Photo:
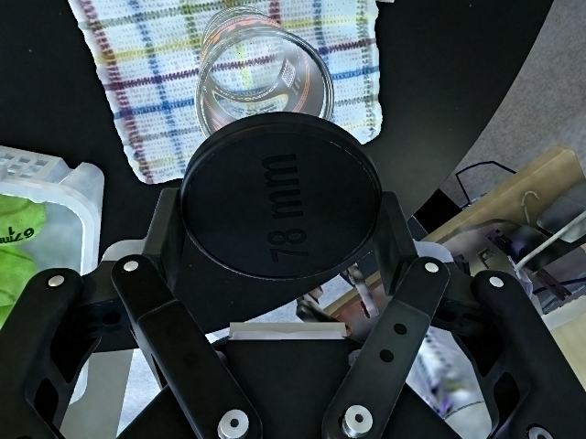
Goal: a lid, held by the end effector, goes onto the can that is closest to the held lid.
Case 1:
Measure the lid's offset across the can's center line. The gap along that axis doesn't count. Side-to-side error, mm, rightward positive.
-9 mm
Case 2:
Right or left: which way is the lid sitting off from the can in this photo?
left
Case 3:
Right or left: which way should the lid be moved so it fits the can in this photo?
right
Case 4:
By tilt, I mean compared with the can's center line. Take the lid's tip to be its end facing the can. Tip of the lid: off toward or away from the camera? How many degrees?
Toward, 7.1°
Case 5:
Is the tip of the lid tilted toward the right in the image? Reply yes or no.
yes
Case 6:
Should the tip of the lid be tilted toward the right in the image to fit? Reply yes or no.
no
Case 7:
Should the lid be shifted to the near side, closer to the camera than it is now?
Yes
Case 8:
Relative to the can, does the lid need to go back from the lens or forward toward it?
Forward toward the lens, 17 mm.
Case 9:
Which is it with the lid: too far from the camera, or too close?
Too far from the camera, 17 mm.
